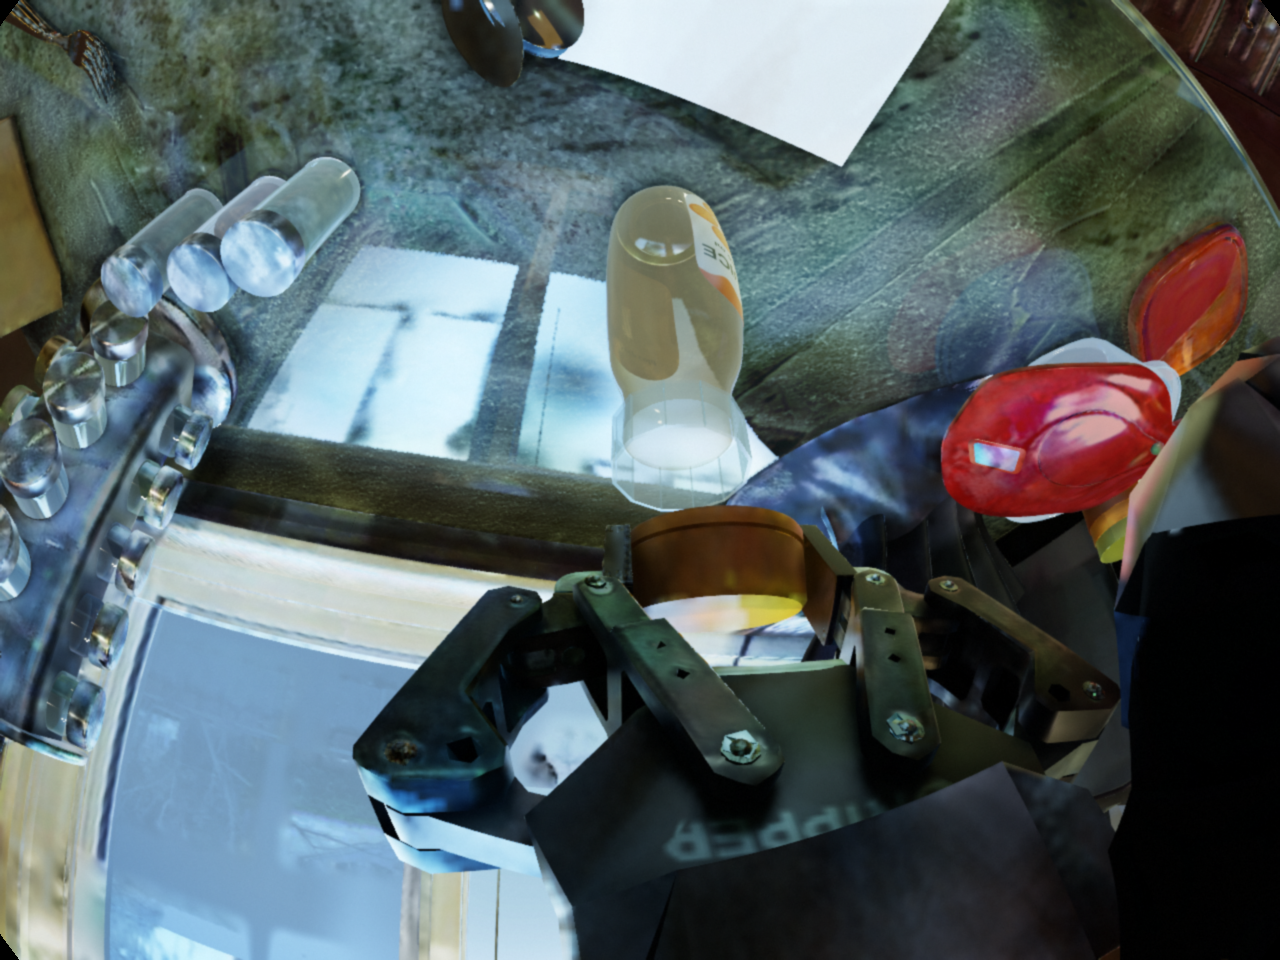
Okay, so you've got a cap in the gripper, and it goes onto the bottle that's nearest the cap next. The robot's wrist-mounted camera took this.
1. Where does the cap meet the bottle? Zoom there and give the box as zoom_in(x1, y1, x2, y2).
zoom_in(560, 320, 910, 670)
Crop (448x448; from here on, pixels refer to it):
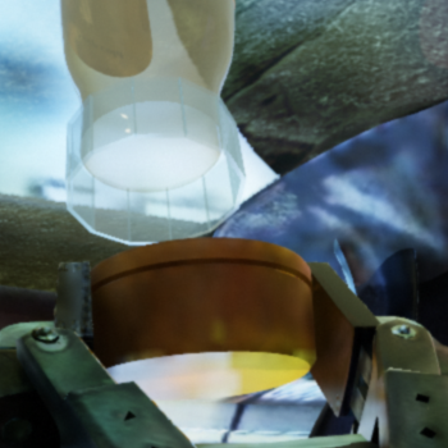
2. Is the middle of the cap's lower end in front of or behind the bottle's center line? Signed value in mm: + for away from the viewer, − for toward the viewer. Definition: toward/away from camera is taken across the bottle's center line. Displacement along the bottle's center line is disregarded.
-1
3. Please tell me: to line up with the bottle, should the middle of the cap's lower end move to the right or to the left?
left
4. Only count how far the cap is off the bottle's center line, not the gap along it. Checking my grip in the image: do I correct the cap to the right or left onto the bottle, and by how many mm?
Left, 8 mm
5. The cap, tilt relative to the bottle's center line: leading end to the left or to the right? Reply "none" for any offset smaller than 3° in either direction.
none
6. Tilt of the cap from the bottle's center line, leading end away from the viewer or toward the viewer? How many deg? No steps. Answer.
10° toward
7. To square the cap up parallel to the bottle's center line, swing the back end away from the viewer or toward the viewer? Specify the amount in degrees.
10° toward
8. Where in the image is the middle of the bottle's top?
(155, 194)
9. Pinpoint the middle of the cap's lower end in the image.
(196, 282)
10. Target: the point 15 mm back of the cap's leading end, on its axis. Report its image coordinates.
(199, 342)
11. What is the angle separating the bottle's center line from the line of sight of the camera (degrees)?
52
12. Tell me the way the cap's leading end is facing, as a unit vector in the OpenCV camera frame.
[0.00, -0.89, 0.46]
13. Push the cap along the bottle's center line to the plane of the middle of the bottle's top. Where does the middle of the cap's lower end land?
(187, 189)
